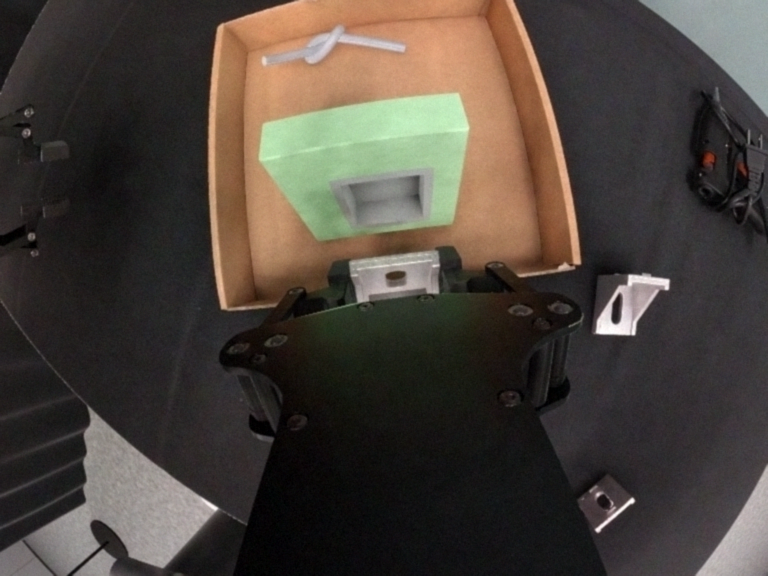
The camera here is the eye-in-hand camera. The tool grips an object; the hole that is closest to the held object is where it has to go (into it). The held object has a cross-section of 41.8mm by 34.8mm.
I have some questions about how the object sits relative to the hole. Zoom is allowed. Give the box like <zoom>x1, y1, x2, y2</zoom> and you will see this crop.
<zoom>300, 150, 510, 360</zoom>
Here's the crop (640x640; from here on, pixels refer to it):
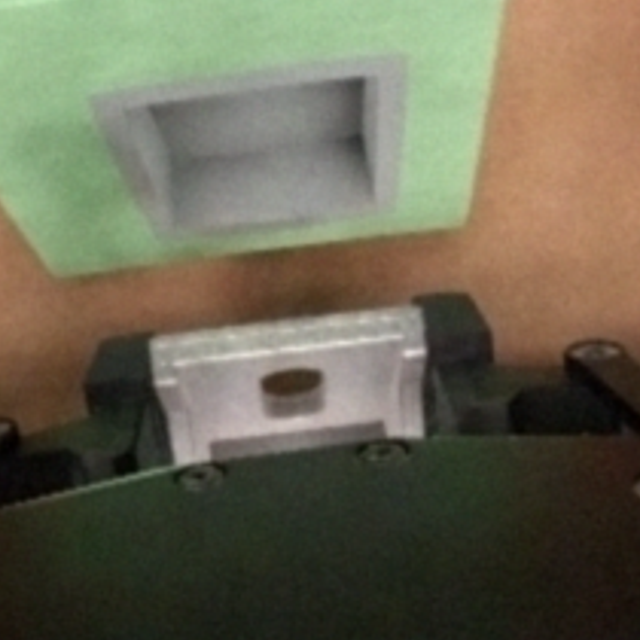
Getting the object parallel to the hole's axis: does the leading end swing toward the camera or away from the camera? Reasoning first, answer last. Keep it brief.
If it were straight, the object would be seen about 72° from end-on
It's seen about 70° from end-on
Its rear end leans 72 - 70 = 2° toward the camera, so its leading end points away from the camera
So: Toward
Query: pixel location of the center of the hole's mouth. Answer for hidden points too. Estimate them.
[263, 162]
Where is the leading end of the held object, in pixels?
[288, 362]
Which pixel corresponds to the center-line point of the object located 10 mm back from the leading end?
[296, 427]
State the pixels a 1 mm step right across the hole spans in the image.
6.4
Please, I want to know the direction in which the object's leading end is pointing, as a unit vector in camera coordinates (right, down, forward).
[-0.11, -0.95, 0.30]
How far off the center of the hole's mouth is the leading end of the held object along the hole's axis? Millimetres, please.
32.9 mm
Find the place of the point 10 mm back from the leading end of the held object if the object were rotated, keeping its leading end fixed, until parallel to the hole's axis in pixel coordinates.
[295, 428]
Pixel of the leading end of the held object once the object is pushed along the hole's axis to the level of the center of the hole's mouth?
[267, 163]
